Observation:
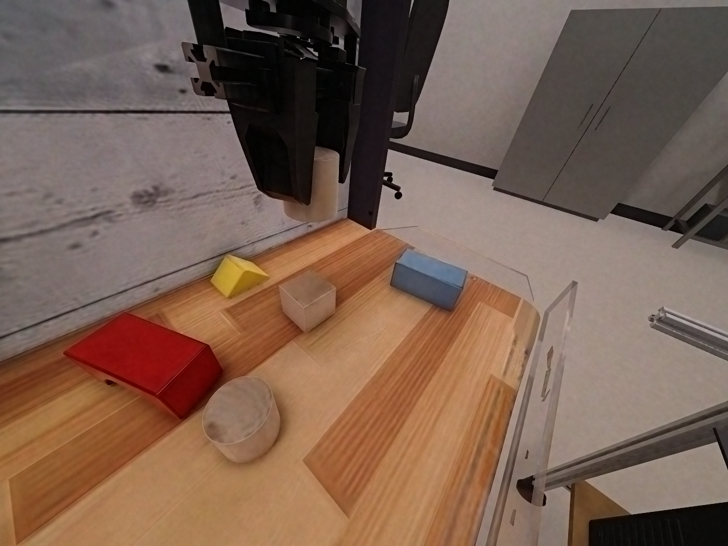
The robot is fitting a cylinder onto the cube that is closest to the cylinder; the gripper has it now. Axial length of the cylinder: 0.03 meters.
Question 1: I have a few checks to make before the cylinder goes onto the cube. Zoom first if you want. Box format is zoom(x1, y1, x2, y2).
zoom(200, 140, 390, 330)
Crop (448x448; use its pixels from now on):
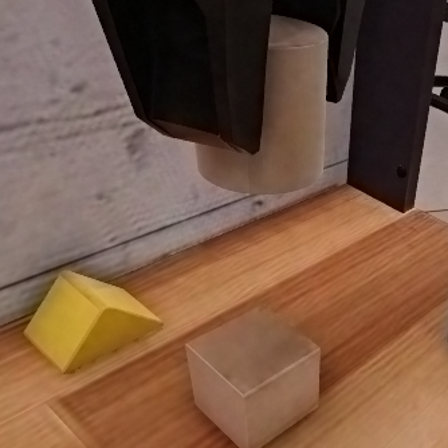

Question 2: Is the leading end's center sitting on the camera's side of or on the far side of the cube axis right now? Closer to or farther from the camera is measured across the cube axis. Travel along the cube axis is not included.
camera's side

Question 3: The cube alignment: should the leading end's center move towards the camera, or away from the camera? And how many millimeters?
away, 3.8 mm

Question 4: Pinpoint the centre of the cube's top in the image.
[253, 344]

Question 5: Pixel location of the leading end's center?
[261, 166]

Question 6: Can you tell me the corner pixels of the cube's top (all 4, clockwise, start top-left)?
[183, 342], [262, 302], [321, 347], [242, 395]

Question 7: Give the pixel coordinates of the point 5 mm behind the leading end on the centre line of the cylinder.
[260, 146]

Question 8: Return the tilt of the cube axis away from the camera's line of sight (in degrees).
47°

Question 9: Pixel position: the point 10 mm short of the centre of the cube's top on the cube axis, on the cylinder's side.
[252, 320]

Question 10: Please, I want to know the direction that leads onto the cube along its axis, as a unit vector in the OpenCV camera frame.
[-0.11, 0.77, 0.63]

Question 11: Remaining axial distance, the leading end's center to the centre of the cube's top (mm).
60.7 mm

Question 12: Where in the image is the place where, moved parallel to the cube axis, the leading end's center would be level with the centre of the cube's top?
[268, 352]

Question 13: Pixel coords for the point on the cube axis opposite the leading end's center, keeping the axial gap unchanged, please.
[242, 159]
